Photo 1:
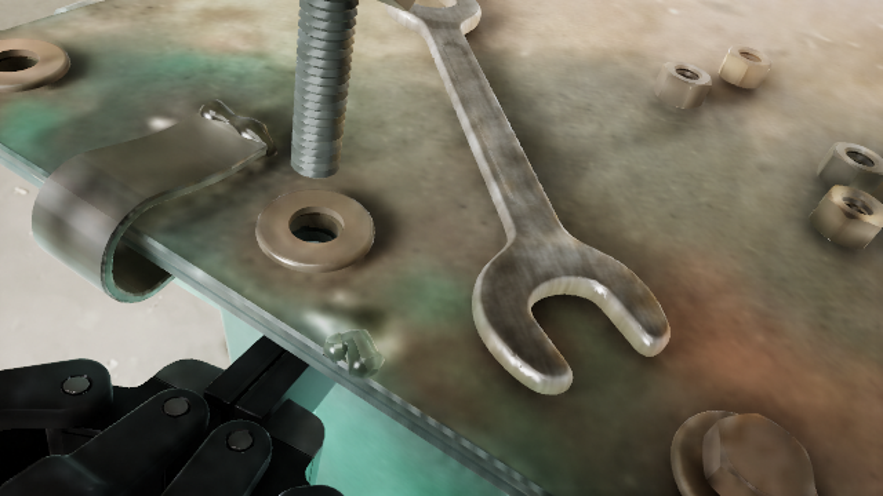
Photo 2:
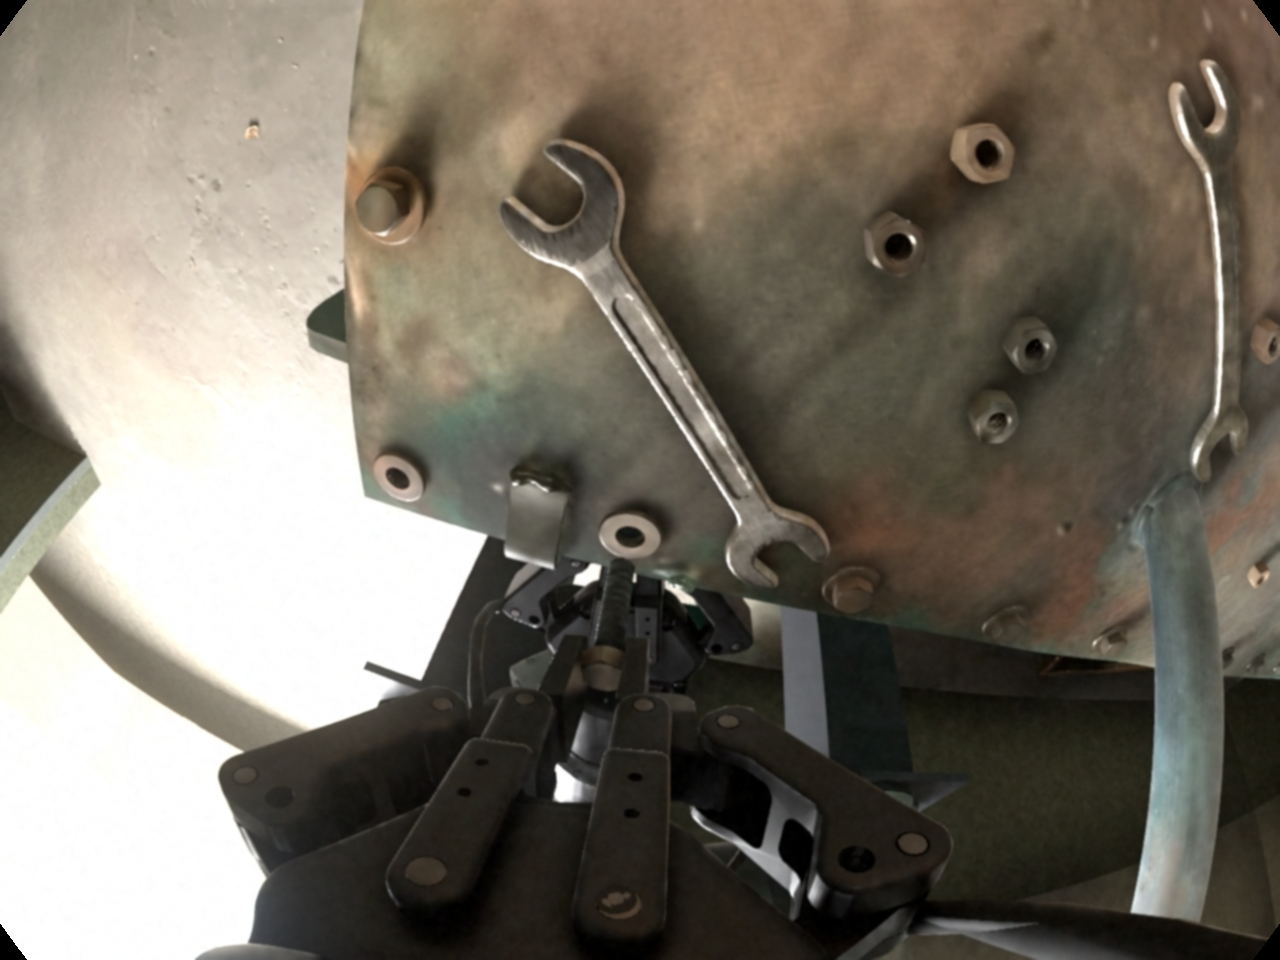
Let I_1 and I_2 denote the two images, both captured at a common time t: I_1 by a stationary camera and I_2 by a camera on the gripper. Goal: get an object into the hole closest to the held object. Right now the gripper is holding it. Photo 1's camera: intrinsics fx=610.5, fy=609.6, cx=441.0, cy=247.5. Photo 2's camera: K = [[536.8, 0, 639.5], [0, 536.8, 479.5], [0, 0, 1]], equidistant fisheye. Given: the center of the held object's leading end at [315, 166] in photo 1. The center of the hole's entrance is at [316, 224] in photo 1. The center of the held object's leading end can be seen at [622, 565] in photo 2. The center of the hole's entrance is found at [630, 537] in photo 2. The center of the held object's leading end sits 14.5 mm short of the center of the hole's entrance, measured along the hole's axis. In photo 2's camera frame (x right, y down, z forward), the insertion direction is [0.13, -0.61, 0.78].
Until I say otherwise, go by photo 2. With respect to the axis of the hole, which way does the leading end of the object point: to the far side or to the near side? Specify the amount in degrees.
2° to the far side
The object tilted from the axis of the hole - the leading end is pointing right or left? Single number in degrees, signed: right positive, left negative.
-2
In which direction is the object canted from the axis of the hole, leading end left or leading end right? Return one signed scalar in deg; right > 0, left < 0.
-2
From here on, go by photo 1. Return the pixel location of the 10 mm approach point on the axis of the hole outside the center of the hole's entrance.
[317, 186]
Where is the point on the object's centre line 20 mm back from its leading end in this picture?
[323, 70]
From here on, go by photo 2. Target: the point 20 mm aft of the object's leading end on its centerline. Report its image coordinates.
[614, 609]
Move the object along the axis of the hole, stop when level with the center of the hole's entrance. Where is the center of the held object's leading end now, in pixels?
[628, 537]
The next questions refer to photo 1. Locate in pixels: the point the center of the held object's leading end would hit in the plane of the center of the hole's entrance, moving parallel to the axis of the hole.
[313, 223]
